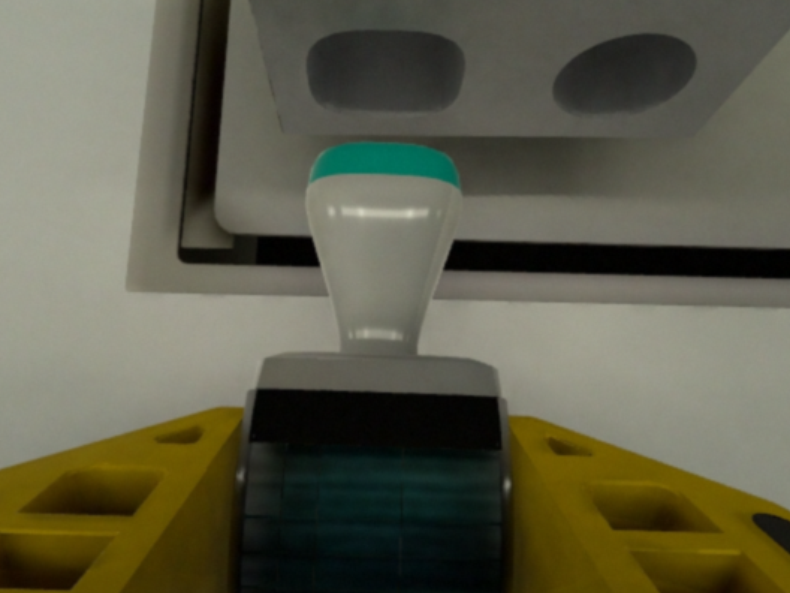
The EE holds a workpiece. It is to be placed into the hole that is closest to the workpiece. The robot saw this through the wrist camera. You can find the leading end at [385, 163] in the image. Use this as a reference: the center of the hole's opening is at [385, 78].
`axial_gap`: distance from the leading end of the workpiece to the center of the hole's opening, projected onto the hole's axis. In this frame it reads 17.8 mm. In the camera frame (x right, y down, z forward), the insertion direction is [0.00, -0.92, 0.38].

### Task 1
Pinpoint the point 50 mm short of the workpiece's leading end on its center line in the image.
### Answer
[375, 447]

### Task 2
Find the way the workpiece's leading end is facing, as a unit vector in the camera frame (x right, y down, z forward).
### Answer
[0.03, -0.92, 0.40]

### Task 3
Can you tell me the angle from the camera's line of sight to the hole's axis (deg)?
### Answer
52°

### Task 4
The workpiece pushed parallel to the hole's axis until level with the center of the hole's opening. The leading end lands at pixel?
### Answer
[385, 84]

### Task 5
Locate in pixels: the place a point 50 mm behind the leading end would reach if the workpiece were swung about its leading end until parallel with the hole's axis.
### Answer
[386, 447]

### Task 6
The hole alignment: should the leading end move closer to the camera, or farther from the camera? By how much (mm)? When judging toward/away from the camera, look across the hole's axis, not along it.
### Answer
closer, 1.9 mm
